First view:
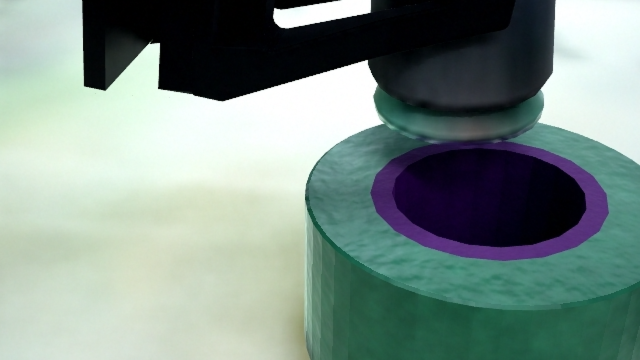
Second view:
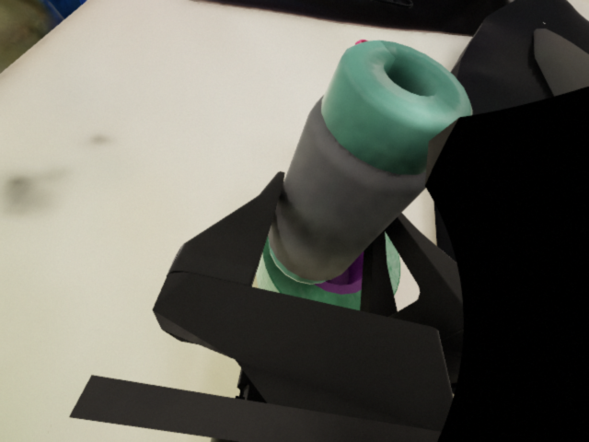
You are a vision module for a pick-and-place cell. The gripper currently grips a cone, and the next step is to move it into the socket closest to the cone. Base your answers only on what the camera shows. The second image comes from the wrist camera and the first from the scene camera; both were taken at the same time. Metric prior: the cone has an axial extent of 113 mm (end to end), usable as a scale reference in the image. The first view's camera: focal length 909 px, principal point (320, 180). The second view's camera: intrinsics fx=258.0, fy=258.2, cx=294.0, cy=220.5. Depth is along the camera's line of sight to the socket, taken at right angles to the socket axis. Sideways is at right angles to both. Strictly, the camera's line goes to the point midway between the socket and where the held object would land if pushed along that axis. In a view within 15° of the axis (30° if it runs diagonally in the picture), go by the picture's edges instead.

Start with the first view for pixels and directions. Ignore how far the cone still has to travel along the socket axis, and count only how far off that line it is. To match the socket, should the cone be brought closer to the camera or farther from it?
Closer
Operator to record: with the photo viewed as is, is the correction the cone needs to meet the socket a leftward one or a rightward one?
Rightward
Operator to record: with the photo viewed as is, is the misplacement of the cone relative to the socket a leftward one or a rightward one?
Leftward
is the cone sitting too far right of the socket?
no
